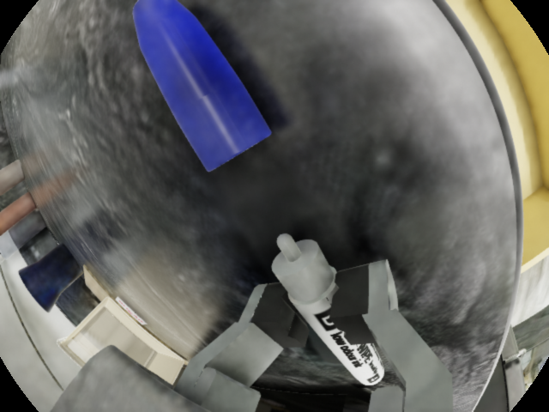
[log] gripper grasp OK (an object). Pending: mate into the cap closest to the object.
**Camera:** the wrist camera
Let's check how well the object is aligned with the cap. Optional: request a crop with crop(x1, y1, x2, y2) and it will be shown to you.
crop(150, 100, 390, 340)
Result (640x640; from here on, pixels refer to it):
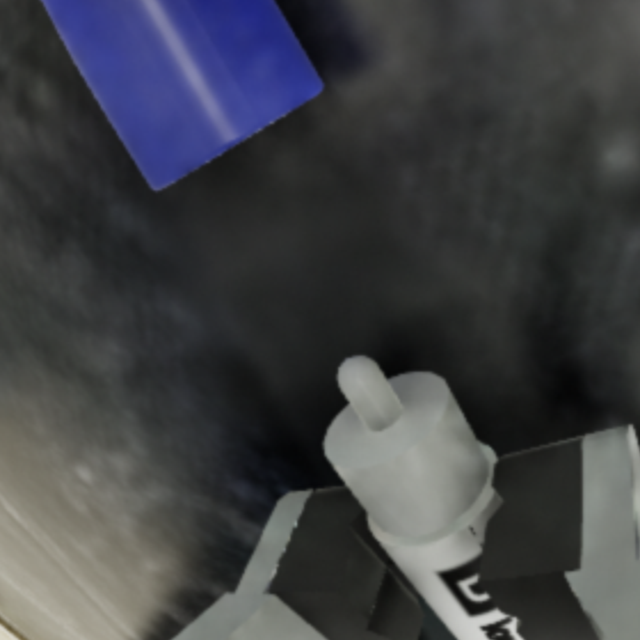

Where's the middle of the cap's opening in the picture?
(239, 139)

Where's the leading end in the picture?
(348, 360)

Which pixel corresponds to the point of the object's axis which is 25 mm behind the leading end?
(454, 525)

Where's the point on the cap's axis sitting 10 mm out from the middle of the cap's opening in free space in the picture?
(295, 231)

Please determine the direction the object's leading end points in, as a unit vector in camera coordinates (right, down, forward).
[-0.50, -0.82, -0.29]

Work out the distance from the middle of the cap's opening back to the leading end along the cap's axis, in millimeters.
22.1 mm

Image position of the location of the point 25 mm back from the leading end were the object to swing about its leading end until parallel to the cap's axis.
(452, 522)

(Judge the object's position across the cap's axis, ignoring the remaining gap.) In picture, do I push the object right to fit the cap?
Yes

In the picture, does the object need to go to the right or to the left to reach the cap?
It needs to go to the right.

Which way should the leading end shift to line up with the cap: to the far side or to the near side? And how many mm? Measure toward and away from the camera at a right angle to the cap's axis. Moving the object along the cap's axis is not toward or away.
Can't tell exactly from this view: somewhere between 0.0 mm and 26.0 mm to the far side. I'd look again from closer, or from another side.
